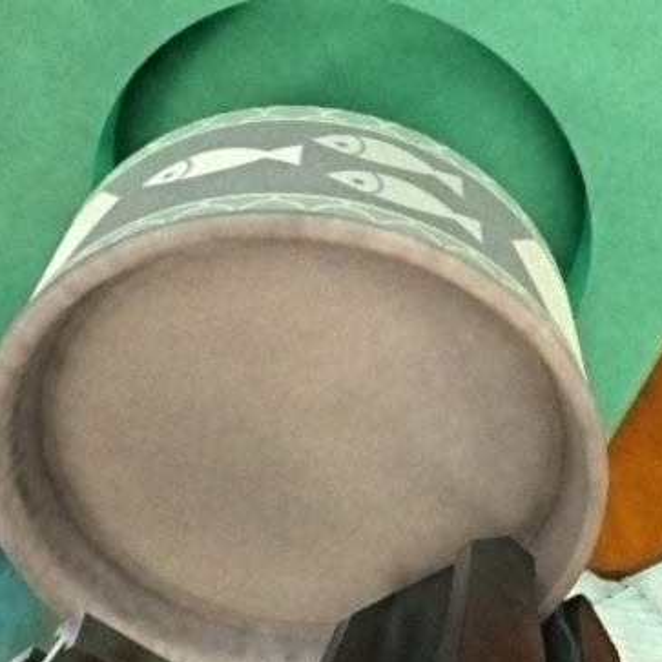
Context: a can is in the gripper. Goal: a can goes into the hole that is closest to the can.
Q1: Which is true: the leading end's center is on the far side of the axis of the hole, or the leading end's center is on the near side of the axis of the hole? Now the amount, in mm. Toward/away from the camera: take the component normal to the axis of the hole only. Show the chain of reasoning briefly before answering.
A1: Leading end at [322, 360], hole at [349, 251]
Gap along the axis ≈ 18.0 mm
Pushed straight in, it lands at [335, 286]
Its miss has a component of 38.1 px to the far side
Scale that way ≈ 6.26 px/mm
Offset = 38.1 / 6.26 = 6.1 mm
Answer: Far side, 6.1 mm

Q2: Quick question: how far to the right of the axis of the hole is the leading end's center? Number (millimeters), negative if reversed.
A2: -1.1

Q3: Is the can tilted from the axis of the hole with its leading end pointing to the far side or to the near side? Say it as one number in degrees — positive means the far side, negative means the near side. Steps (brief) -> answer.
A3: If it were straight, the can would be seen about 36° from end-on
It's seen about 32° from end-on
Its rear end leans 36 - 32 = 4° to the near side, so its leading end points to the far side
Answer: +4

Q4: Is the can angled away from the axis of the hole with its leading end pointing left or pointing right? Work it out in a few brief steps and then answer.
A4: Leading end at [322, 360]
20 mm back along its center line: [311, 452]
If it were straight, that would be at [305, 460]
The difference has a component of 4.8 px right
At about 8.87 px/mm, that's 4.8 / 8.87 = 0.5 mm
Its rear end leans asin(0.5 / 20) = 1° that way, so its leading end points left
Answer: Left

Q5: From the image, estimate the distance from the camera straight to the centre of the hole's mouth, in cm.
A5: 15.7 cm

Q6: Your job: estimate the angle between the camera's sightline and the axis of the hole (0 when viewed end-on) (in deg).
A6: 30°

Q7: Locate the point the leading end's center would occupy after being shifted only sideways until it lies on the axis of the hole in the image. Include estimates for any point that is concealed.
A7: [337, 323]
